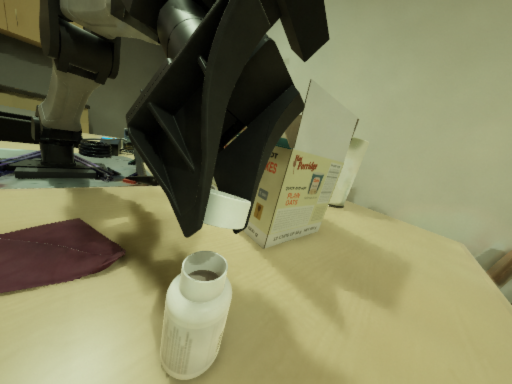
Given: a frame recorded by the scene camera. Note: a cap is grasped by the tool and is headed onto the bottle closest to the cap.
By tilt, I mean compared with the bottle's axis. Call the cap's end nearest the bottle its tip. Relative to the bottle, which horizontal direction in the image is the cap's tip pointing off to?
Left
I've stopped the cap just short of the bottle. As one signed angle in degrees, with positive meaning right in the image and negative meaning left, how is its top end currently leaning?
7°
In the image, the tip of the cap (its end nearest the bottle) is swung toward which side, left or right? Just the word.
left
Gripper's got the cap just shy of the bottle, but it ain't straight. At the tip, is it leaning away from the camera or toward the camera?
Toward
